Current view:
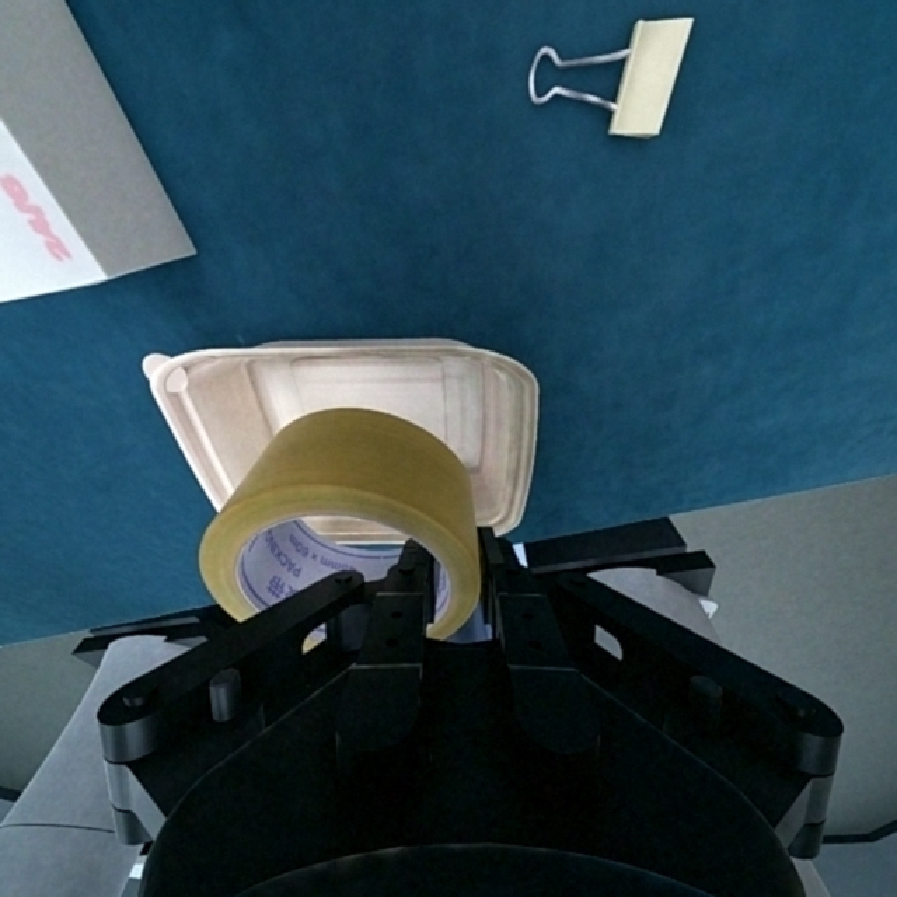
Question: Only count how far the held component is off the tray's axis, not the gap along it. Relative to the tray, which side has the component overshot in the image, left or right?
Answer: Right
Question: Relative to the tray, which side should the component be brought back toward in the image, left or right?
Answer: Left
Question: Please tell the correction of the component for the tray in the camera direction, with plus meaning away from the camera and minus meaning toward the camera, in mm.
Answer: +3.6 mm
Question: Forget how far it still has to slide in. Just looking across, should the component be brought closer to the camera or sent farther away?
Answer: farther away
